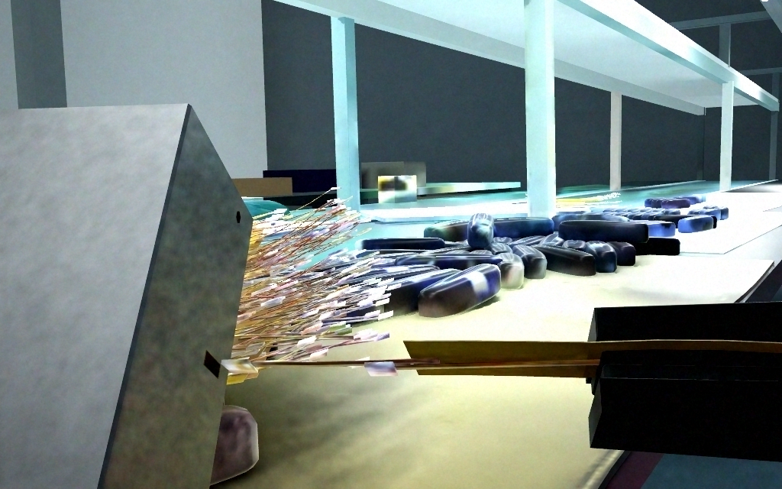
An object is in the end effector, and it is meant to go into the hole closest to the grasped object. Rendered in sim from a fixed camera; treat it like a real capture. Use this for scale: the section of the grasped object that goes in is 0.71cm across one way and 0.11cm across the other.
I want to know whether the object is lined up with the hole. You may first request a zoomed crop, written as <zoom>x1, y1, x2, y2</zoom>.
<zoom>110, 259, 340, 489</zoom>
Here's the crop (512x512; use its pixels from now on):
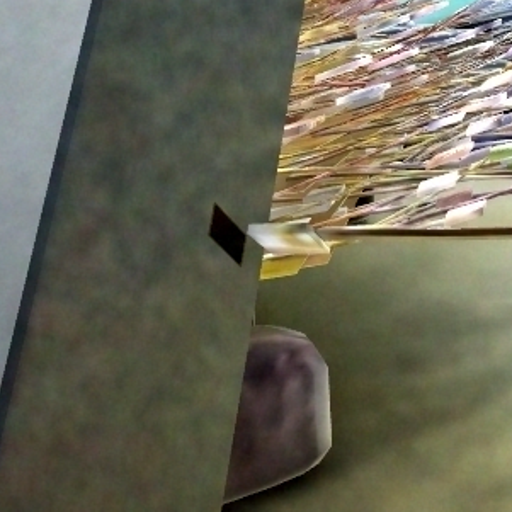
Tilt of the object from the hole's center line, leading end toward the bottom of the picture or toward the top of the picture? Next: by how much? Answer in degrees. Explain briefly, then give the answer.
Leading end at (260, 239)
20 mm back along its center line: (450, 238)
If it were straight, that would be at (454, 242)
The difference has a component of 3.9 px toward the top of the picture
At about 10.25 px/mm, that's 3.9 / 10.25 = 0.4 mm
Its rear end leans asin(0.4 / 20) = 1° that way, so its leading end points toward the bottom of the picture
Answer: 1° down
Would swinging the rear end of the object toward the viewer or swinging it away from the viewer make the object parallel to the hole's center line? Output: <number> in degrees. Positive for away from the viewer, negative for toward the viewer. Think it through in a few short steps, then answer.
Leading end at (260, 239)
20 mm back along its center line: (450, 238)
If it were straight, that would be at (454, 242)
The difference has a component of 3.4 px toward the viewer
At about 2.29 px/mm, that's 3.4 / 2.29 = 1.5 mm
Its rear end leans asin(1.5 / 20) = 4° that way, so its leading end points away from the viewer
Answer: +4
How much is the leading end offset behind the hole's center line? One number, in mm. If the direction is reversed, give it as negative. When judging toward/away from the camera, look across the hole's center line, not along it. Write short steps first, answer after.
Leading end at (260, 239), hole at (228, 235)
Gap along the axis ≈ 2.7 mm
Pushed straight in, it lands at (234, 239)
Its miss has a component of 7.0 px away from the viewer
Scale that way ≈ 3.59 px/mm
Offset = 7.0 / 3.59 = 1.9 mm
Answer: +1.9
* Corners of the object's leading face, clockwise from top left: (247, 223), (274, 245), (272, 254), (245, 233)
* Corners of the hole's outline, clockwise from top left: (215, 204), (245, 235), (240, 265), (209, 235)
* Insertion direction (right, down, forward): [-0.99, 0.01, 0.12]
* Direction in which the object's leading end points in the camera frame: [-0.98, 0.04, 0.19]
